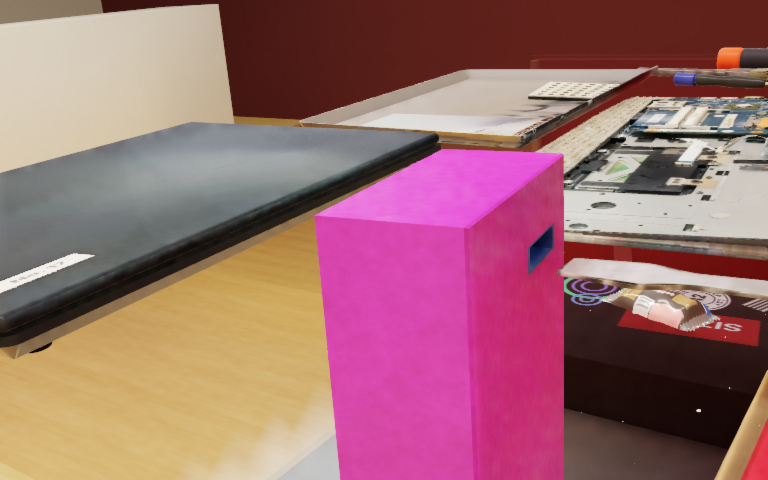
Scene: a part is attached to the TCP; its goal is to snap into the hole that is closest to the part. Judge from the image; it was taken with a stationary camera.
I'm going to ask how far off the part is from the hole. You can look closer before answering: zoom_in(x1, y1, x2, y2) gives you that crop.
zoom_in(418, 110, 768, 460)
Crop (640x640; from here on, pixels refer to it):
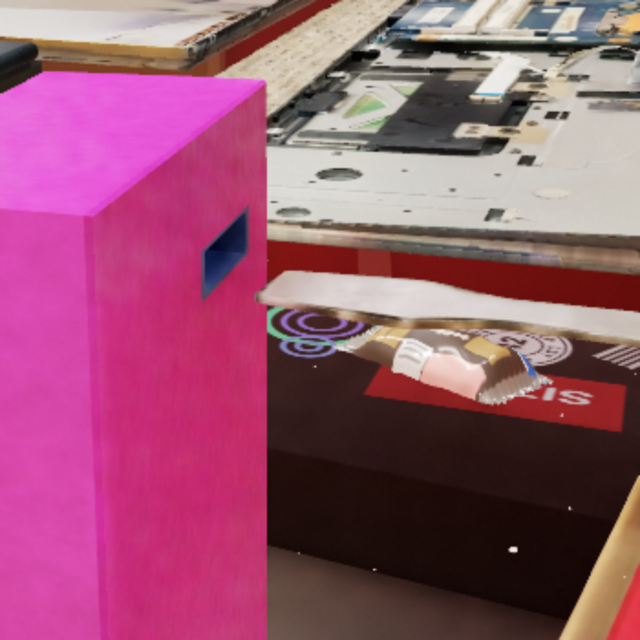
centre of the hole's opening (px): (226, 252)
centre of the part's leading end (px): (263, 285)
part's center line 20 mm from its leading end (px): (442, 306)
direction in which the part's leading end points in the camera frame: [-0.89, -0.10, 0.45]
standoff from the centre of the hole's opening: 7.8 mm
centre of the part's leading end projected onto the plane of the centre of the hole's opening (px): (199, 279)
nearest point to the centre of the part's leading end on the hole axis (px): (288, 257)
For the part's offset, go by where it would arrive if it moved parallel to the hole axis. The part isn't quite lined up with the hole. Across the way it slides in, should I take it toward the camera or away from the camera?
away
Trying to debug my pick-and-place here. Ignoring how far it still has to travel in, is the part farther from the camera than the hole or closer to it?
Closer
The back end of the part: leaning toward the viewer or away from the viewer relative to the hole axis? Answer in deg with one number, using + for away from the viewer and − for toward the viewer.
0
